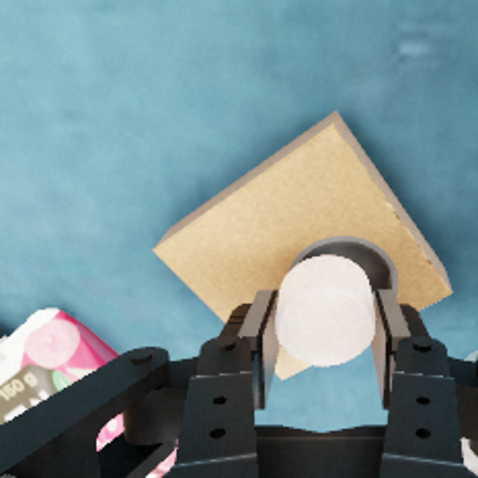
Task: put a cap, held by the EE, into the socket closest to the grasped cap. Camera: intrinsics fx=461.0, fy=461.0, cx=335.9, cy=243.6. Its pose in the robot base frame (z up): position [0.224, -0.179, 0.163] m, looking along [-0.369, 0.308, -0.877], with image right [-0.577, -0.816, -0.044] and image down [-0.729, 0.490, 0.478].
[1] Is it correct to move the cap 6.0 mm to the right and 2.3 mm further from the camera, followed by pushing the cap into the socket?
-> No. Swing the cap's tail end 3.6° to the left, pivoting on its leading end. Then make that move, and slide it straight in.
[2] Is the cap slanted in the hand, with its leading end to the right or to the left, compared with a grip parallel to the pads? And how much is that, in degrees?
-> 0.6° left
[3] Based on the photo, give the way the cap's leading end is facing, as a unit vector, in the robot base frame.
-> [0.04, 0.05, -1.00]
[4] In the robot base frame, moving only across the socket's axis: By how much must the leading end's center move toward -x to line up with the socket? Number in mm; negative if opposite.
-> +5.6
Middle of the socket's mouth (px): (342, 284)
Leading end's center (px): (325, 293)
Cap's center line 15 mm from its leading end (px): (325, 319)
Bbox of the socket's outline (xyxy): [292, 241, 392, 324]
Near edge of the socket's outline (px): (346, 240)
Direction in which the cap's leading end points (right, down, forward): [-0.02, -0.48, 0.87]
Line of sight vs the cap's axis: 35.1°
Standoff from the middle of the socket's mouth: 9.9 mm
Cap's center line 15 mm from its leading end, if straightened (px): (322, 319)
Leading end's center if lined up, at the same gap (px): (341, 300)
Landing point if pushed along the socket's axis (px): (327, 278)
